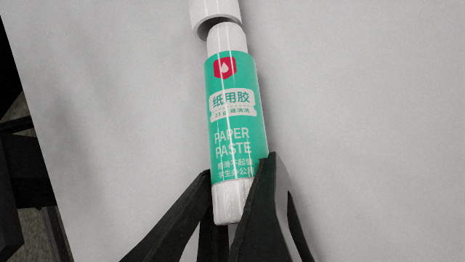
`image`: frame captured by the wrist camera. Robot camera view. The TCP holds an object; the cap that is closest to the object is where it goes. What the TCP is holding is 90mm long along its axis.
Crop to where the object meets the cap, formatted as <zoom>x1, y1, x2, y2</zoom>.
<zoom>140, 10, 320, 190</zoom>
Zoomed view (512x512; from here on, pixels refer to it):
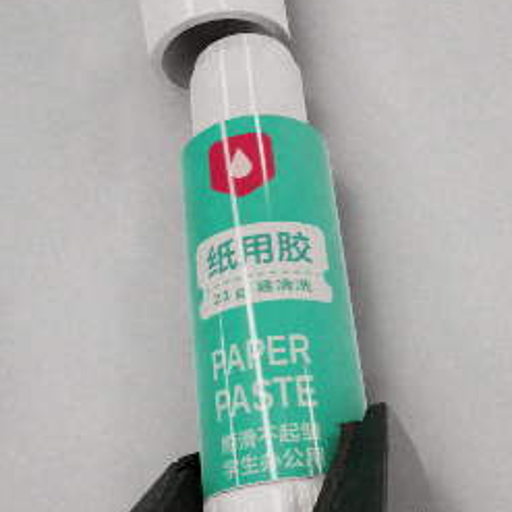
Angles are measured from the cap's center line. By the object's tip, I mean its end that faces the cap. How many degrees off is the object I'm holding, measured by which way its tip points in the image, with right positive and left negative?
3°
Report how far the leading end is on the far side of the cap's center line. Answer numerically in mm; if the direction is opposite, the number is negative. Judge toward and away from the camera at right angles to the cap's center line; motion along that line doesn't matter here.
0
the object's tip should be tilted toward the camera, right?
yes
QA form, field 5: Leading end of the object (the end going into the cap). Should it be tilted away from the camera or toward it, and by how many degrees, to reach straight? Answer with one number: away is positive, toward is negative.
-6°
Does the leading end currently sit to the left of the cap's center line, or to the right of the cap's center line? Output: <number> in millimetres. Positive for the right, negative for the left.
4
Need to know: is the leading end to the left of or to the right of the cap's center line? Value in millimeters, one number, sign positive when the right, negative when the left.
4
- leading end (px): (243, 69)
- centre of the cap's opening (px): (221, 59)
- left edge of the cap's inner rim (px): (162, 69)
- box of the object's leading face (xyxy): [194, 32, 293, 102]
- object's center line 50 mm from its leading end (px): (272, 330)
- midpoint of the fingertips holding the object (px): (288, 462)
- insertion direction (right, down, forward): [-0.15, -0.95, 0.26]
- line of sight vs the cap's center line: 55°
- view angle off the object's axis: 50°
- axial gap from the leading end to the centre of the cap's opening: 3 mm
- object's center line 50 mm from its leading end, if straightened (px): (289, 339)
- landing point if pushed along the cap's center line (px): (241, 57)
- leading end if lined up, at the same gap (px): (223, 71)
